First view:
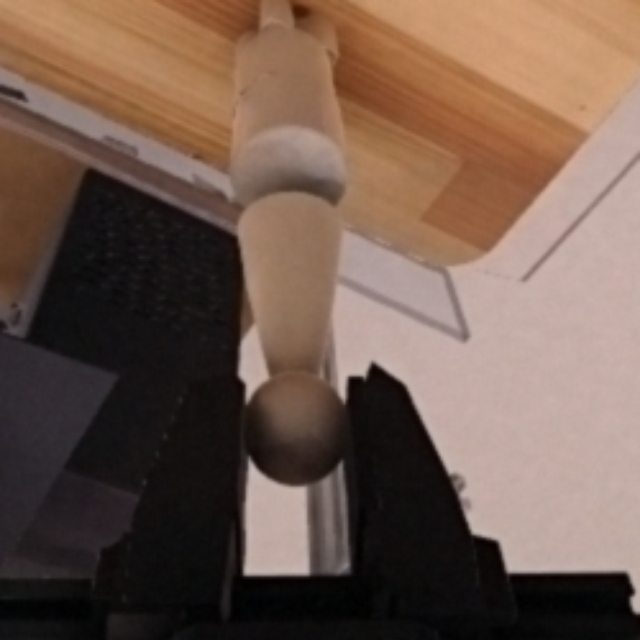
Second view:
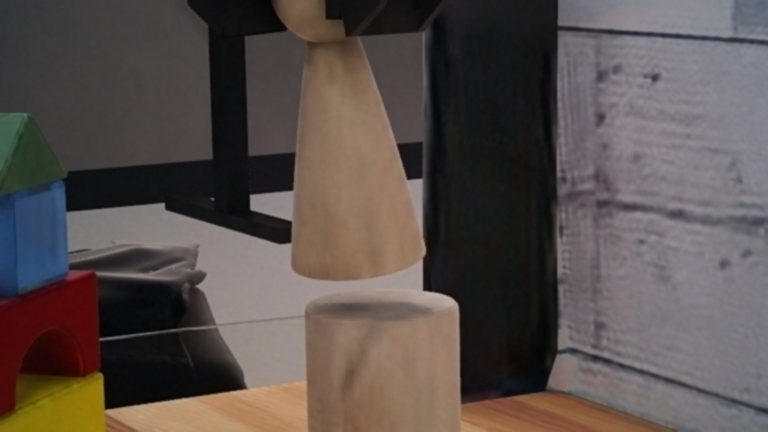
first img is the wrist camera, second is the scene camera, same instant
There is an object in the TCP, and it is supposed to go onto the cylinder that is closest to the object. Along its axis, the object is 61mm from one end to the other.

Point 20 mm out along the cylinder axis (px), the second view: [379, 195]

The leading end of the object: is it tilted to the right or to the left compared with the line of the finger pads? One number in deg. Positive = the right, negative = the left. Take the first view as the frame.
0
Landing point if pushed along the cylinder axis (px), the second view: [359, 309]
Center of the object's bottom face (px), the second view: [358, 258]

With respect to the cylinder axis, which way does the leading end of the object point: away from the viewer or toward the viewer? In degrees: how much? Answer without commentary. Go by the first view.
10° toward
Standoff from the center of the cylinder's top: 9.5 mm

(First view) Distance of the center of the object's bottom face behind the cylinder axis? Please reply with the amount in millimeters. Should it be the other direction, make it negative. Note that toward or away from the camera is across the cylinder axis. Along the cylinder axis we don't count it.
7.8

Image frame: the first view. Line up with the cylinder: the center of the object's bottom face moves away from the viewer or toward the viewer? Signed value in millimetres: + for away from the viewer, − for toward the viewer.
-7.8
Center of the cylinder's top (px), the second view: [381, 301]
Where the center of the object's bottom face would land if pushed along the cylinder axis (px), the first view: [289, 205]
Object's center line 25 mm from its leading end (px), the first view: [292, 316]
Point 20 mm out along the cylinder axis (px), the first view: [291, 229]
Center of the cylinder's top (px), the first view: [289, 179]
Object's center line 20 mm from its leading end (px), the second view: [346, 153]
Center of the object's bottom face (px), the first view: [290, 229]

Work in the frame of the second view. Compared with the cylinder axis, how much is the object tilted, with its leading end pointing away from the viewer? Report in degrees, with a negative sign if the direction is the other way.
8
